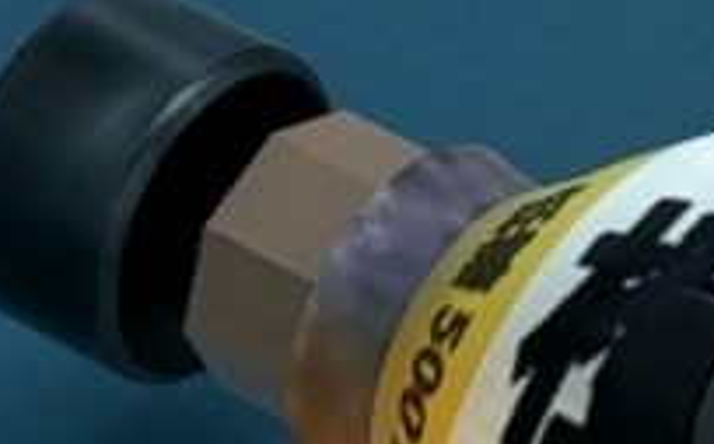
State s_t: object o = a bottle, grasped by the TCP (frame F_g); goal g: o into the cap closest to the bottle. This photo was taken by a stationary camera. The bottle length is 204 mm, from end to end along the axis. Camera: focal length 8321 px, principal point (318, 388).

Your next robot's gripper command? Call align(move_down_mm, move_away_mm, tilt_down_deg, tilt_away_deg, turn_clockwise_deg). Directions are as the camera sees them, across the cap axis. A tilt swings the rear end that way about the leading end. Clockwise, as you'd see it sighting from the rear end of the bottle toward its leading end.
align(0.4, -2.1, 0, 0, 0)

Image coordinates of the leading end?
(282, 248)

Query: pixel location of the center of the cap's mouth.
(224, 223)

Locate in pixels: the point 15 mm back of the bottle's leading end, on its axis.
(425, 322)

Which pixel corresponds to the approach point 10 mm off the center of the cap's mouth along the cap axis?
(319, 272)

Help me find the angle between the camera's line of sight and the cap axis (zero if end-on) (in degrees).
59°

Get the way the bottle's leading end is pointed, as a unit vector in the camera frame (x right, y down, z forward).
[-0.76, -0.40, 0.50]

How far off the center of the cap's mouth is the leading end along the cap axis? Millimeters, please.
4.7 mm

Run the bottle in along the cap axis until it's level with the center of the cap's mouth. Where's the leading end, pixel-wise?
(237, 225)

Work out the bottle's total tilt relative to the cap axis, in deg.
0°
